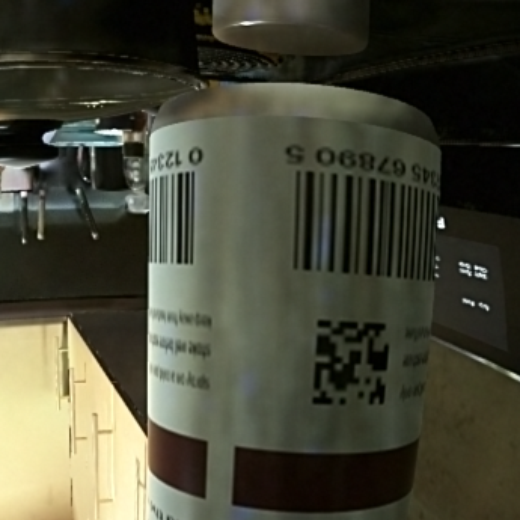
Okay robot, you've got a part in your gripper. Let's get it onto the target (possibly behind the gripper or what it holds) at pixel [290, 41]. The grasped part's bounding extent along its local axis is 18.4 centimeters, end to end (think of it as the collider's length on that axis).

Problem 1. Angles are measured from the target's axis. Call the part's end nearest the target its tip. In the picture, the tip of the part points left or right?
left
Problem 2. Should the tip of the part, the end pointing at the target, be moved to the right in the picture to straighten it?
Yes
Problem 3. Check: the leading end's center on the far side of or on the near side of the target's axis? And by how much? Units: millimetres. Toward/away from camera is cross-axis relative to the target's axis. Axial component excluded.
12 mm to the far side
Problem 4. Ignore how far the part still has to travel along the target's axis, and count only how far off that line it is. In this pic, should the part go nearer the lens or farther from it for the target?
Nearer
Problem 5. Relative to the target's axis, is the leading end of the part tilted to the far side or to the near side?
Far side
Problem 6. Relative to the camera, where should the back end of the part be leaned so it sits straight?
Away from the camera
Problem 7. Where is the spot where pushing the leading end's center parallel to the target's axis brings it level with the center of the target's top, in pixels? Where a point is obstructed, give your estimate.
(298,54)
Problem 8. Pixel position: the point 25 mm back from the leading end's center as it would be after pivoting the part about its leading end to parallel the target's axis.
(289,241)
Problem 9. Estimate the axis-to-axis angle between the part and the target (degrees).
5.3
